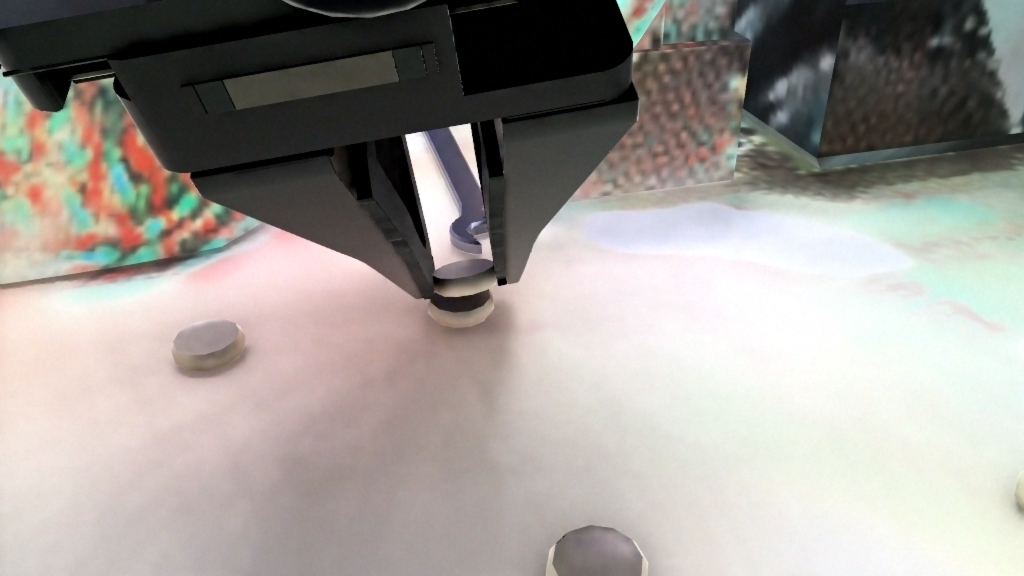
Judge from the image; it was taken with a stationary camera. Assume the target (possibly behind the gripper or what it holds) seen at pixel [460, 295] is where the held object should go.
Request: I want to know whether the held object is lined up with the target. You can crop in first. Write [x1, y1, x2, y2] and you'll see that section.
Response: [400, 240, 530, 370]
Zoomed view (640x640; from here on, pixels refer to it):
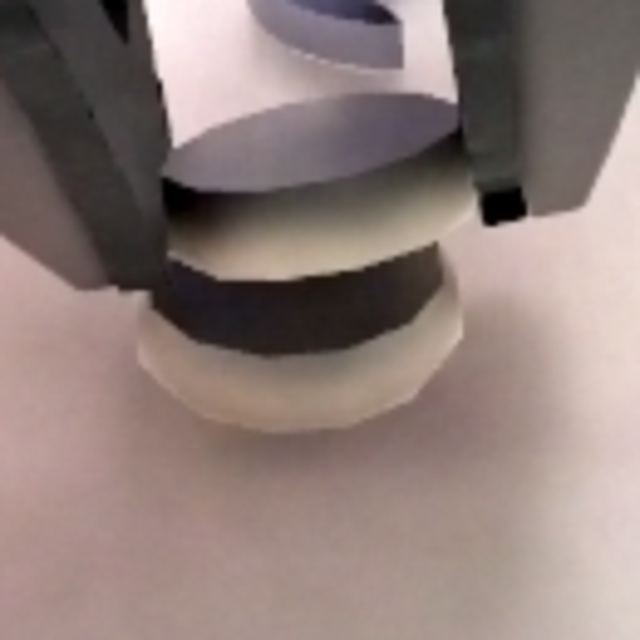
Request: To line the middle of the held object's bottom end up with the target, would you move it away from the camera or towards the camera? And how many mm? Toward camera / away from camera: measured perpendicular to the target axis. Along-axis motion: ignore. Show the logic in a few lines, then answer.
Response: Bottom at (328, 228), target at (295, 274)
Gap along the axis ≈ 3.6 mm
Pushed straight on, it lands at (332, 291)
Its miss has a component of 19.4 px towards the camera
Scale that way ≈ 10.95 px/mm
Offset = 19.4 / 10.95 = 1.8 mm
Final answer: 1.8 mm away
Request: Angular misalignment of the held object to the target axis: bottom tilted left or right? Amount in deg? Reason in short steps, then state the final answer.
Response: Bottom at (328, 228)
10 mm back along its center line: (290, 30)
If it were straight, that would be at (317, 46)
The difference has a component of 25.8 px left
At about 21.28 px/mm, that's 25.8 / 21.28 = 1.2 mm
Its rear end leans asin(1.2 / 10) = 7° that way, so its bottom points right
Final answer: 7 deg right
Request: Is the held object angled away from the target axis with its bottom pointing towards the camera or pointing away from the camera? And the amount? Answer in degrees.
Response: 14 deg towards
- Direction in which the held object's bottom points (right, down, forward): [0.16, 0.94, 0.30]
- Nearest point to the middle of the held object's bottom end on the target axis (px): (291, 211)
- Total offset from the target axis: 2.5 mm
